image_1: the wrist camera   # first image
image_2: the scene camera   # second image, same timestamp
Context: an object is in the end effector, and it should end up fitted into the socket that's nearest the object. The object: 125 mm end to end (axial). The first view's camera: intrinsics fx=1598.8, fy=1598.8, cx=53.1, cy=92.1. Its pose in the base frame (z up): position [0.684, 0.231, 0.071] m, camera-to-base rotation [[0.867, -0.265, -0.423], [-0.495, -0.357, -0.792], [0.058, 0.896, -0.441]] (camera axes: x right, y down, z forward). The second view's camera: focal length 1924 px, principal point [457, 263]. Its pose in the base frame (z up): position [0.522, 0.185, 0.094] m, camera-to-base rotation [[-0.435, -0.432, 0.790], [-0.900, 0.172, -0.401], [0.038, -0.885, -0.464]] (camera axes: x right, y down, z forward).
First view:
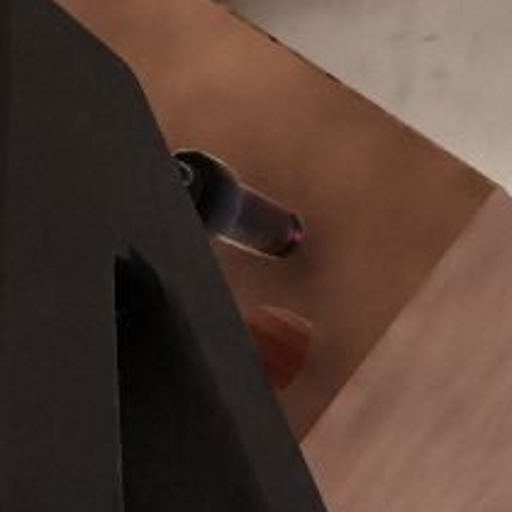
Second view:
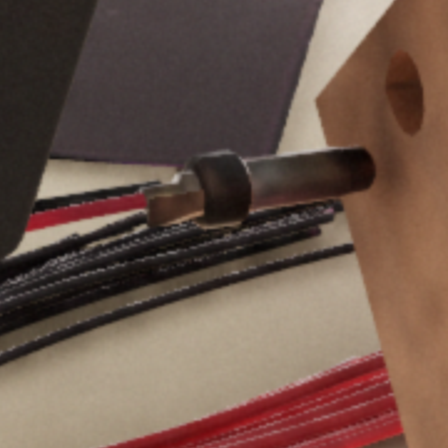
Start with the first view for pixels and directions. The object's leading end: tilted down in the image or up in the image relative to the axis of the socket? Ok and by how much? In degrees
up, 4°

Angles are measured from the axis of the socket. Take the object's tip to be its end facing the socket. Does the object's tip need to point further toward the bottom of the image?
Yes

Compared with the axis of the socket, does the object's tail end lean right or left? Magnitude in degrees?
left, 4°

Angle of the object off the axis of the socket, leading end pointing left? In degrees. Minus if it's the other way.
-4

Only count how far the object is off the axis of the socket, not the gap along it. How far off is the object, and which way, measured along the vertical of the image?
7.5 mm toward the top

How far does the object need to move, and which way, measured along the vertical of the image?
7.5 mm toward the bottom
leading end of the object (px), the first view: [285, 236]
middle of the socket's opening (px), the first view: [267, 348]
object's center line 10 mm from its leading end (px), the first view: [218, 204]
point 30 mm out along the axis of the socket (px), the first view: [59, 225]
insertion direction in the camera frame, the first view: [0.50, 0.36, 0.79]
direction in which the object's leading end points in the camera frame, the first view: [0.56, 0.28, 0.78]
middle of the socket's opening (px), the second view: [403, 92]
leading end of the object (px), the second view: [368, 167]
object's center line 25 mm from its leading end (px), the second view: [62, 213]
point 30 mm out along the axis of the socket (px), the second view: [10, 150]
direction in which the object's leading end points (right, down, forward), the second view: [0.86, -0.16, 0.49]
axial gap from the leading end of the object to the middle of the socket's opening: 1.5 mm
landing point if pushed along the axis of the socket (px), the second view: [386, 164]
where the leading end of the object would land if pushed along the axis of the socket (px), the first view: [292, 242]
